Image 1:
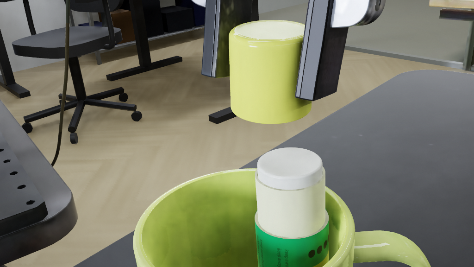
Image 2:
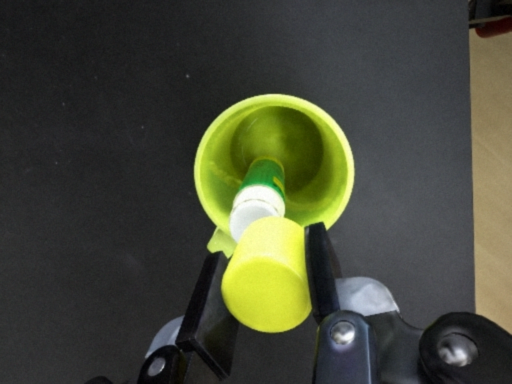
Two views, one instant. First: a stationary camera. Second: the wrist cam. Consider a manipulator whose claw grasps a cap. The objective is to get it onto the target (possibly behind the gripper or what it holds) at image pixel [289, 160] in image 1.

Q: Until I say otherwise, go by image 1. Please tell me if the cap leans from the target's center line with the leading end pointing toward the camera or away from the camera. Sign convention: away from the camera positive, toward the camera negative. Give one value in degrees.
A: 4
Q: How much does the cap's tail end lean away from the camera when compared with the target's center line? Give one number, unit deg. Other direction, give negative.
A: -4
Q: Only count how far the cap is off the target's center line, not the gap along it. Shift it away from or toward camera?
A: Toward
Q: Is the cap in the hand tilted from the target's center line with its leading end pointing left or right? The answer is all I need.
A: left
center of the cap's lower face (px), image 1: (270, 106)
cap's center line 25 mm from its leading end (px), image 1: (271, 42)
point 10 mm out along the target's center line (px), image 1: (288, 137)
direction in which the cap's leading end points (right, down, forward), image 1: [0.03, 0.88, 0.47]
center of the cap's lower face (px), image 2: (275, 250)
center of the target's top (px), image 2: (254, 228)
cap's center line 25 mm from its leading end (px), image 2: (267, 288)
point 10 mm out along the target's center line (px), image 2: (252, 238)
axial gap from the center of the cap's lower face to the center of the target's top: 19 mm
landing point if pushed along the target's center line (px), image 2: (276, 229)
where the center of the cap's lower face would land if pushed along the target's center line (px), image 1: (272, 151)
